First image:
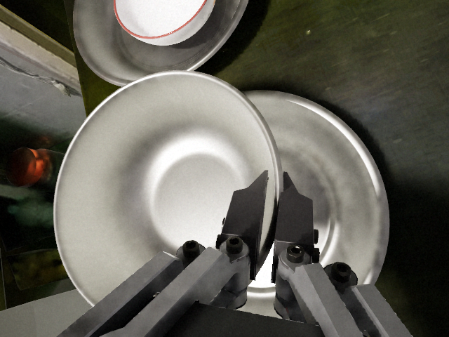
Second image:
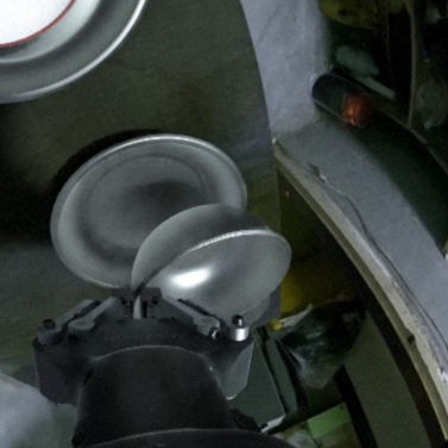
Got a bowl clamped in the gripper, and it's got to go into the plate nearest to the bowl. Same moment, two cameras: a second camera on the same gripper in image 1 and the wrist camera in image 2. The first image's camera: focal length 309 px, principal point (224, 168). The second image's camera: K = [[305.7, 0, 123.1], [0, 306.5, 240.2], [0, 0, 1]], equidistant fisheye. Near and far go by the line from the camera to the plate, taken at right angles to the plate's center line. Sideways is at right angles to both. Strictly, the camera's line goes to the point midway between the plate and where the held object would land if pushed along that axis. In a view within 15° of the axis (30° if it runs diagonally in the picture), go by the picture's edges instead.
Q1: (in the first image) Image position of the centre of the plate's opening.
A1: (245, 212)
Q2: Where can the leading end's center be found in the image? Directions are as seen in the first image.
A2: (196, 200)
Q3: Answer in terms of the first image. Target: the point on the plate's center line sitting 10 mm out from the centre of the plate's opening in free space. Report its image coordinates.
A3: (241, 212)
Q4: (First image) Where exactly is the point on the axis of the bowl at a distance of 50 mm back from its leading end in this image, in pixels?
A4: (153, 189)
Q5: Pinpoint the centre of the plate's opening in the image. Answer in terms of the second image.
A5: (154, 229)
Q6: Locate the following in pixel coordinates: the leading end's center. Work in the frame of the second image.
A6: (192, 241)
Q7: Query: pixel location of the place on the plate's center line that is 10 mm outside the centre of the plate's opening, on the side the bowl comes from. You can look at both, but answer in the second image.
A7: (157, 238)
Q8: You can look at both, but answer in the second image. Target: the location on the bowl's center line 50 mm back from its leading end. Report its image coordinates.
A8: (214, 292)
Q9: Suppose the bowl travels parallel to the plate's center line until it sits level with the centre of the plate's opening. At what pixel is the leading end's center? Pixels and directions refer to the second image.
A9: (187, 229)
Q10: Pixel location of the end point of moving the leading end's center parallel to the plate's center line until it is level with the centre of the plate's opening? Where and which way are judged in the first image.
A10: (205, 202)
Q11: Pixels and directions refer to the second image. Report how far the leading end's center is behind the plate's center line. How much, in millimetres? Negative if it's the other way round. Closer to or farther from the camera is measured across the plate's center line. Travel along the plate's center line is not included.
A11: +13.8
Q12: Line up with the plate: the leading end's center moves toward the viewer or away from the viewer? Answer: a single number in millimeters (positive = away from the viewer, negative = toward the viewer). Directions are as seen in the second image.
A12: -13.8
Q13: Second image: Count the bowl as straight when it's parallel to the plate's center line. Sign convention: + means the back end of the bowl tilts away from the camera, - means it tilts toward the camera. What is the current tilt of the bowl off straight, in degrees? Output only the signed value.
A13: +3
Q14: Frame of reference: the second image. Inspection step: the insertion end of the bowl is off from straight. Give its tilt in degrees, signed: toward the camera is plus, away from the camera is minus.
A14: 3°
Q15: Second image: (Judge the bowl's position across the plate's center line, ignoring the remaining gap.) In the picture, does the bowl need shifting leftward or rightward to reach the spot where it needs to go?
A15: It needs shifting leftward.
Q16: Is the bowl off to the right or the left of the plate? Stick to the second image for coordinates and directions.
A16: It's off to the right.
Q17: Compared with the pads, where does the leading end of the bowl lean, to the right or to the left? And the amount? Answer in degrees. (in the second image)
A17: Left, 10 degrees
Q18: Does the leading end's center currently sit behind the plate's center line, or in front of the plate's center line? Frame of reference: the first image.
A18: Behind
